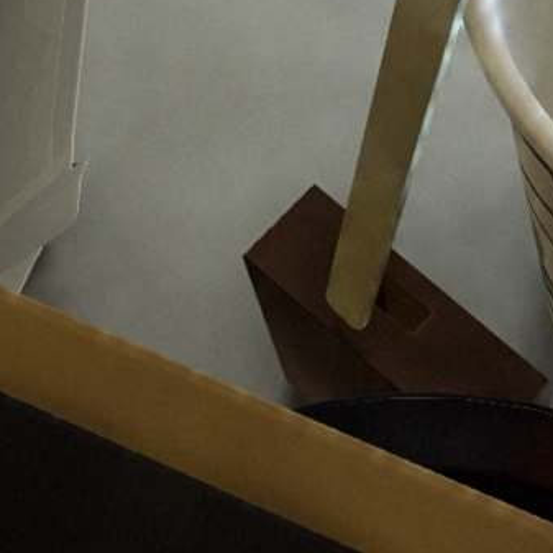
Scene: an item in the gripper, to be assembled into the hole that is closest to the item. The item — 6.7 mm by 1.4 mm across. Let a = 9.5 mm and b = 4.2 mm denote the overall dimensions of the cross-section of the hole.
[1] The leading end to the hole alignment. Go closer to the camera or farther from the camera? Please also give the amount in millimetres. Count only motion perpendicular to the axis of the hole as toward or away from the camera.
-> Farther, 1.5 mm

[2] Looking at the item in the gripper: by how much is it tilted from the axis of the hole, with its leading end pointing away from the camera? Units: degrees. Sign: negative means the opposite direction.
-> -1

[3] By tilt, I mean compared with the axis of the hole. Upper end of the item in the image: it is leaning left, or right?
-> right

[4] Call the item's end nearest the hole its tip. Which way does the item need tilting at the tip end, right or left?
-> Right

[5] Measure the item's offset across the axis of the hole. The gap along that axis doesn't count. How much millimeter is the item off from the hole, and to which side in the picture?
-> 6.8 mm to the left

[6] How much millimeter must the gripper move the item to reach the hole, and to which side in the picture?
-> 6.8 mm to the right
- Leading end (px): [345, 314]
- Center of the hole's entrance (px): [395, 301]
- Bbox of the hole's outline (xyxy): [358, 267, 432, 335]
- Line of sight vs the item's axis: 22°
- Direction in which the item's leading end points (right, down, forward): [-0.18, 0.48, 0.86]
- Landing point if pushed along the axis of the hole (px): [346, 321]
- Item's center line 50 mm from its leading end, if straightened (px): [311, 160]
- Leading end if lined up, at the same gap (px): [394, 293]
